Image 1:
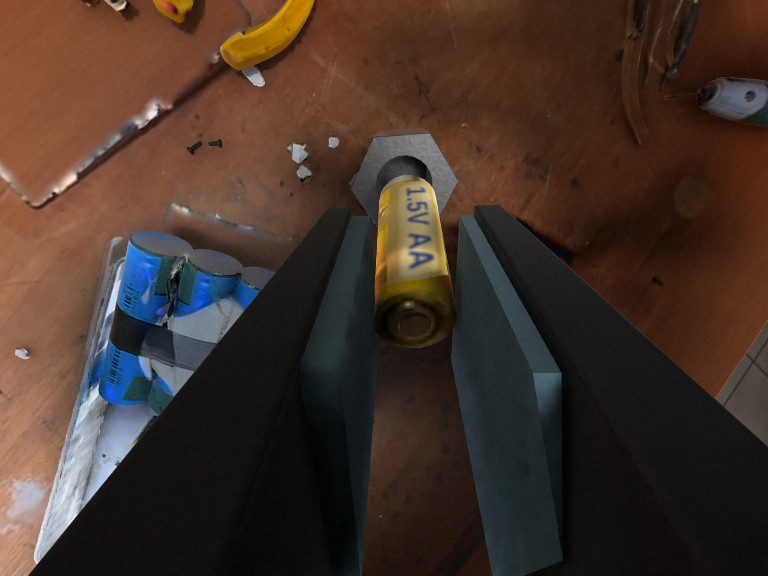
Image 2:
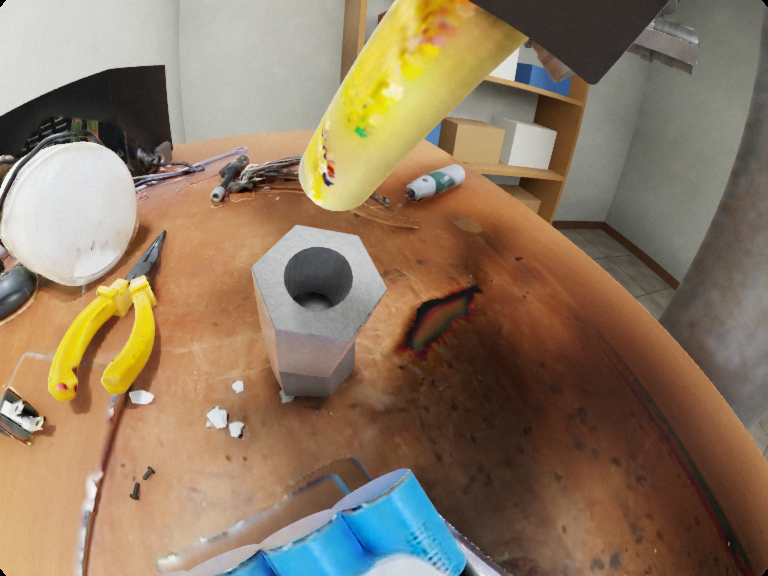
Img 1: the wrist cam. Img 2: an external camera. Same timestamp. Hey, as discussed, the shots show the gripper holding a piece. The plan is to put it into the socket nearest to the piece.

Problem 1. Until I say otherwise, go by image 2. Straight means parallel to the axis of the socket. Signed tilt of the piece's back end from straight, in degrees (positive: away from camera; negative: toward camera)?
-8°
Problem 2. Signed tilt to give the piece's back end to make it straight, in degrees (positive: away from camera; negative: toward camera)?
+8°
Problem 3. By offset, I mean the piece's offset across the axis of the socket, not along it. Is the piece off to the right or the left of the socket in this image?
The left
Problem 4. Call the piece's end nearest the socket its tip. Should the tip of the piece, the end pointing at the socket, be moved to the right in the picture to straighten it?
Yes
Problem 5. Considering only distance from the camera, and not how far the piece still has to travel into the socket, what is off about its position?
It is too far from the camera
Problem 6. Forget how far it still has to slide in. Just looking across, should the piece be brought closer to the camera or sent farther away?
closer
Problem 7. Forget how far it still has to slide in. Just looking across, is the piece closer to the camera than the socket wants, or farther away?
farther away
